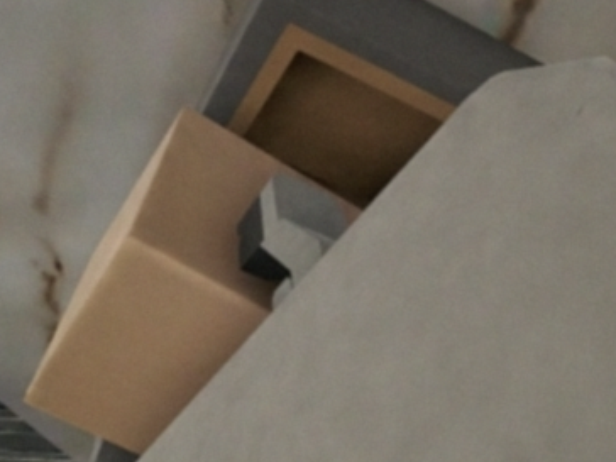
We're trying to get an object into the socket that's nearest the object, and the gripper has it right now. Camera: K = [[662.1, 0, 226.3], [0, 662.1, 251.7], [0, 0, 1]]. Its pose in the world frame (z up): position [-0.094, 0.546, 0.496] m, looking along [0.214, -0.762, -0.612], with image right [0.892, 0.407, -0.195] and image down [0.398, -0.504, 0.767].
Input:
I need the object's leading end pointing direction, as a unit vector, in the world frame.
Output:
[0.05, -0.25, -0.97]

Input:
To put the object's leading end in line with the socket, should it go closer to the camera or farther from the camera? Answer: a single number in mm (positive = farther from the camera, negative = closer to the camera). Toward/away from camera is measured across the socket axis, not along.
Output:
-6.1

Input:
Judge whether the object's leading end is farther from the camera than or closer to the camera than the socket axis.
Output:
Farther

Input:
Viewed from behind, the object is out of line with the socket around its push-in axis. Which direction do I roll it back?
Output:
Counterclockwise

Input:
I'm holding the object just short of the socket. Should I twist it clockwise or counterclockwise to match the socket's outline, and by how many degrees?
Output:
Counterclockwise, 5 degrees.

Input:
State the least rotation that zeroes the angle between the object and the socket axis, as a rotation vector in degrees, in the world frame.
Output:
[14, 3, 0]

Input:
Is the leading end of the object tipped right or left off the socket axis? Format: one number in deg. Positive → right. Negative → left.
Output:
-3

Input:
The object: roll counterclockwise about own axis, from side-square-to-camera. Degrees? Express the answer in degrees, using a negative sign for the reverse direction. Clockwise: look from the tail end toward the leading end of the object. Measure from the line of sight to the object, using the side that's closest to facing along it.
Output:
-20

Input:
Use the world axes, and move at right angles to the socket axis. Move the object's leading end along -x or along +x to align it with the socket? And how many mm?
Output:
25.5 mm +x

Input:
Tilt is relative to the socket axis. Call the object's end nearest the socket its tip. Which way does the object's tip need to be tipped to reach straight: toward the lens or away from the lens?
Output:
Toward the lens, by 14°.

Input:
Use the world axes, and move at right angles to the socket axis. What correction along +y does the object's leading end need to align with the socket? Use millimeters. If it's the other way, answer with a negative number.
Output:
16.2

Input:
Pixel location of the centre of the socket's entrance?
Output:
(339,168)

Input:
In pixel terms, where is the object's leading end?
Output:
(225,236)

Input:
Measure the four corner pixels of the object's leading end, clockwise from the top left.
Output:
(184,102), (373,215), (256,340), (92,254)

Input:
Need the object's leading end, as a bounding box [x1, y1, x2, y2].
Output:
[92, 102, 373, 340]

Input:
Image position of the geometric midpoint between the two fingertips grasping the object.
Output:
(205,305)

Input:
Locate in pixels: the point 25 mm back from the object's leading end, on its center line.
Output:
(212,291)

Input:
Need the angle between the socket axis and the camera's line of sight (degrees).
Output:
44

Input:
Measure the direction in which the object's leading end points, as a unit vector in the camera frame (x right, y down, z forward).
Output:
[0.13, -0.60, 0.79]

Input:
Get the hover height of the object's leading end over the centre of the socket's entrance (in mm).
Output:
30.3

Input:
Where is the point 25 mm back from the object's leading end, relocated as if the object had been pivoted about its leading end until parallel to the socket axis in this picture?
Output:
(206,306)
